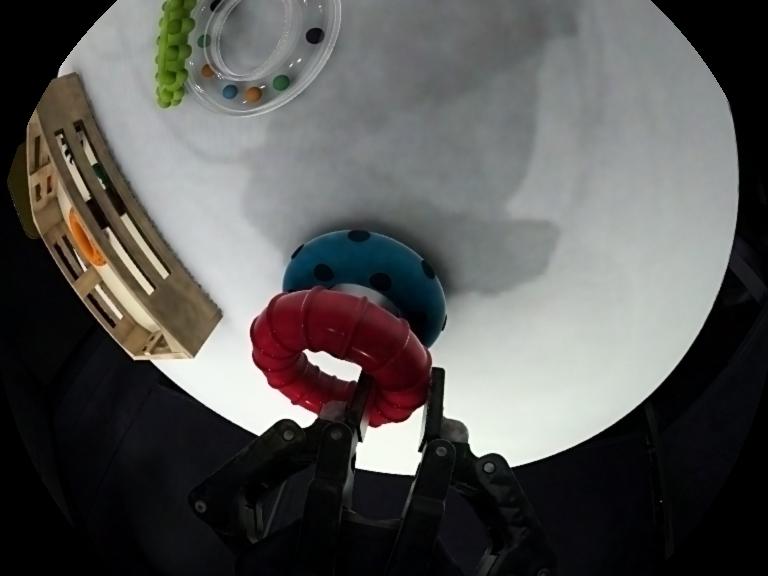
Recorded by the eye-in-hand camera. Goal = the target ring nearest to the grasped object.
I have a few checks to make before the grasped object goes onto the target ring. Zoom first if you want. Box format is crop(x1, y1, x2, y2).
crop(200, 220, 490, 510)
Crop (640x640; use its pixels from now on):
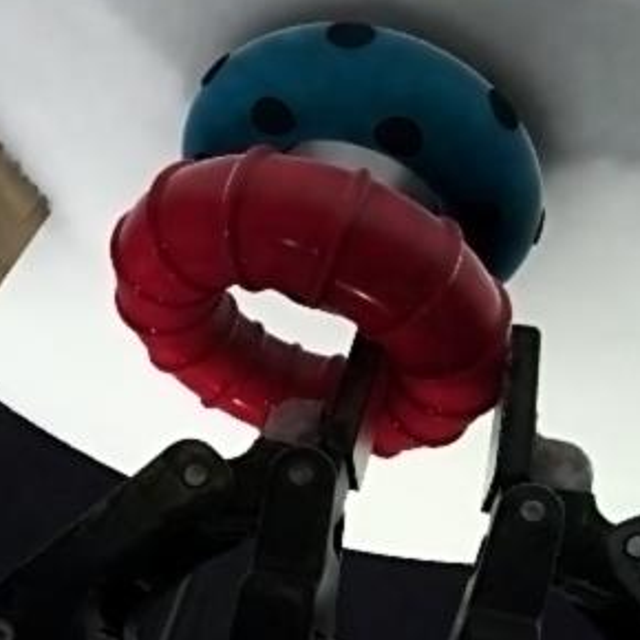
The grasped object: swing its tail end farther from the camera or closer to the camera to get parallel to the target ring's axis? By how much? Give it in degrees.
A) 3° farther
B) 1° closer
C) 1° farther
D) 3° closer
A
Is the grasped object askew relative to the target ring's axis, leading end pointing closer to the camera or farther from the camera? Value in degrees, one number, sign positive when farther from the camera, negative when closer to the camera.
3
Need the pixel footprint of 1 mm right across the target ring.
4.1
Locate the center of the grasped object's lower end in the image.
(321, 283)
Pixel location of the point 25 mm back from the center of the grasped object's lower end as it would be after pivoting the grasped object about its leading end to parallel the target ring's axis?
(290, 370)
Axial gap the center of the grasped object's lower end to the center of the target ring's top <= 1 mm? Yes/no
No
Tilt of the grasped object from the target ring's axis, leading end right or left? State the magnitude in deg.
Right, 2°
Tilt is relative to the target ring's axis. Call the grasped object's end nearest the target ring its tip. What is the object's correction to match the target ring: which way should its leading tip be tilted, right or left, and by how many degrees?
Left, 2 degrees
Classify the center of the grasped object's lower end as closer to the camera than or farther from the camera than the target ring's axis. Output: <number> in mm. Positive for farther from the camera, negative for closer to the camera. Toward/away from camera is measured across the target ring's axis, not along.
7.7
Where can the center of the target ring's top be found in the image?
(339, 235)
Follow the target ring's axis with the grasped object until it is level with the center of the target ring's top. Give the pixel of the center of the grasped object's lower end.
(332, 252)
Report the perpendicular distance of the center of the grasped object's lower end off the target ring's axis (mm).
7.7 mm
